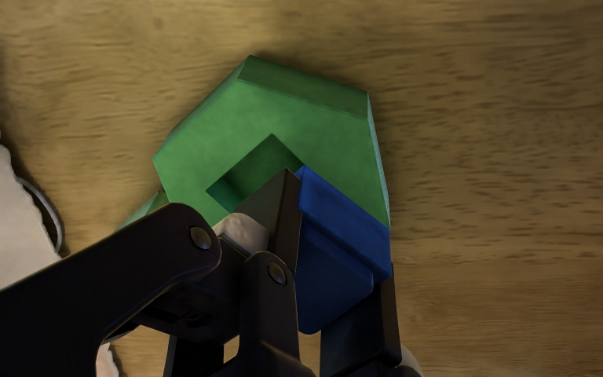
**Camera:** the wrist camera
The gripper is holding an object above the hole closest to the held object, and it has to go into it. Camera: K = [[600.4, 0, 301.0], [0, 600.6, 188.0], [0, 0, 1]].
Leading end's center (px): [310, 229]
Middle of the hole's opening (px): [272, 195]
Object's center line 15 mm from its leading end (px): [306, 265]
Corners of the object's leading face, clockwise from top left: [233, 230], [304, 163], [390, 229], [316, 286]
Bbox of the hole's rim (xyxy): [204, 132, 341, 251]
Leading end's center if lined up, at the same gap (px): [258, 247]
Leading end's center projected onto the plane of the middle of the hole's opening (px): [318, 179]

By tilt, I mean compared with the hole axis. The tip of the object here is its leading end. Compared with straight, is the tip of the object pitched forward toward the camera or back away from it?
The tip is pitched forward toward the camera.

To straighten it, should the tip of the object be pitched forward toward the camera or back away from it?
The tip should be pitched back away from the camera.

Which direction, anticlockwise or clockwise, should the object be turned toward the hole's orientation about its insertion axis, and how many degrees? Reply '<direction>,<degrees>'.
clockwise,5.2

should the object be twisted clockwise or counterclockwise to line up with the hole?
clockwise

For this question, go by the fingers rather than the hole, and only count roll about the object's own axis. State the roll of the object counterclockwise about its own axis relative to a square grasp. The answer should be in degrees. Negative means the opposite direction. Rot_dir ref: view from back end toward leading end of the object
5.4

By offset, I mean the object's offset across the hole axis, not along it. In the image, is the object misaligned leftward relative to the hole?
No

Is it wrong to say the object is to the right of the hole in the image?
No

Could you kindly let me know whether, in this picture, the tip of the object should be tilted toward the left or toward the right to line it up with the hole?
The tip should be tilted toward the right.

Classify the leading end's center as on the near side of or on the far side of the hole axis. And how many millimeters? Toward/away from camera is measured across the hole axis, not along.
Near side, 9.9 mm
